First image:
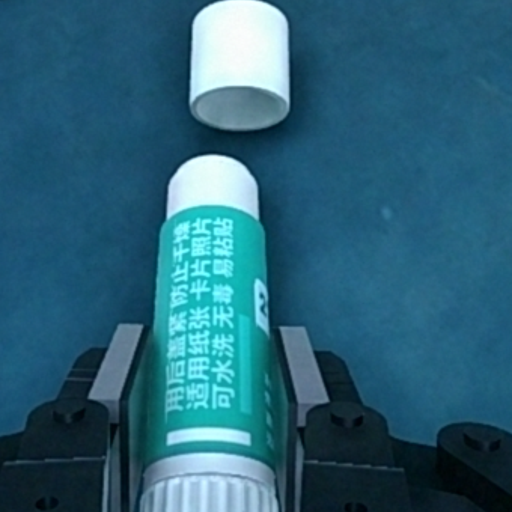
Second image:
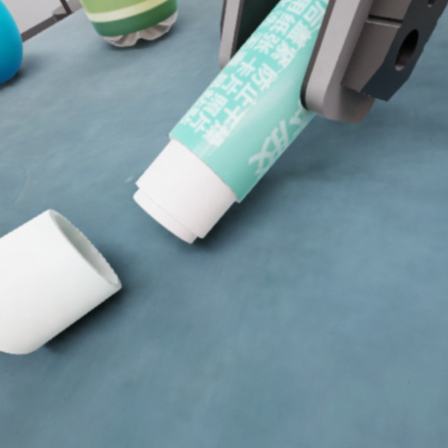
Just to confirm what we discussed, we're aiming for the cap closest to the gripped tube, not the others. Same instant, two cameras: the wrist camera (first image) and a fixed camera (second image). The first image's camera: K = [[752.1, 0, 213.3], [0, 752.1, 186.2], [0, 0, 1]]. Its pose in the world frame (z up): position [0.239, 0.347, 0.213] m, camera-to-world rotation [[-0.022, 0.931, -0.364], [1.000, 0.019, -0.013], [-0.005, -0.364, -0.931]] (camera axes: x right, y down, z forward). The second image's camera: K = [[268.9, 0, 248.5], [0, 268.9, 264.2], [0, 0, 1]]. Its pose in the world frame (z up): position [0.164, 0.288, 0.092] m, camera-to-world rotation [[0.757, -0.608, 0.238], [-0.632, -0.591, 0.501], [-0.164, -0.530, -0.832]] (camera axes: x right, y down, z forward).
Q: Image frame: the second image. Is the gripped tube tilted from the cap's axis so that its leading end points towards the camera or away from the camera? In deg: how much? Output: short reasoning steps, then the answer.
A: If it were straight, the gripped tube would be seen about 95° from end-on
It's seen about 83° from end-on
Its rear end leans 95 - 83 = 12° towards the camera, so its leading end points away from the camera
Answer: Away, 12°
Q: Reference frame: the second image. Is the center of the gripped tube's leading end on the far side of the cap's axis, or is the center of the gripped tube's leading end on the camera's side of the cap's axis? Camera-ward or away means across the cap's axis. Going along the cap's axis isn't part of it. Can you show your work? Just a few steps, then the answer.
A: The second image: leading end at [163, 220], cap at [88, 250]
The first image: leading end at [213, 180], cap at [239, 109]
Let g be the gap along the axis, d the offset away from the second image's camera, and s the offset downward in the second image
s ≈ 4.2 mm
In the second image it looks 18.4 mm out along the axis: 0.99 g + 0.15 d = 18.4
In the first image it looks -6.2 mm across the axis (right is positive): 0.76 d - 0.65 s = -6.2
Solving: g = 19.3 mm, d = -4.6 mm
Answer: Camera's side
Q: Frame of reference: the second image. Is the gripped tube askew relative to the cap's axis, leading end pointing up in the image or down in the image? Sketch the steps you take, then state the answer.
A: Leading end at [163, 220]
50 mm back along its center line: [288, 73]
If it were straight, that would be at [298, 128]
The difference has a component of 49.6 px up in the image
At about 3.85 px/mm, that's 49.6 / 3.85 = 12.9 mm
Its rear end leans asin(12.9 / 50) = 15° that way, so its leading end points down in the image
Answer: Down
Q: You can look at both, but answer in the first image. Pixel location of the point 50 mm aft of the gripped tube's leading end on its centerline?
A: [210, 368]
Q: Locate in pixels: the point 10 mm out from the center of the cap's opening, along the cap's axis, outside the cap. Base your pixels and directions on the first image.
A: [239, 145]
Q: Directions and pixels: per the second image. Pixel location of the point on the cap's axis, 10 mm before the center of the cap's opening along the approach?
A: [122, 228]
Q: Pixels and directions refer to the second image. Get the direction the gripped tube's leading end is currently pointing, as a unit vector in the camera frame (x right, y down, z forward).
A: [-0.66, 0.75, 0.04]
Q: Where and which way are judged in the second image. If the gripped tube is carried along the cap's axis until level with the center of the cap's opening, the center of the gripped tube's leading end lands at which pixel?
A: [98, 265]
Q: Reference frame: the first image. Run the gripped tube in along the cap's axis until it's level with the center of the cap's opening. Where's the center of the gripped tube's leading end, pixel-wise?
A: [214, 109]
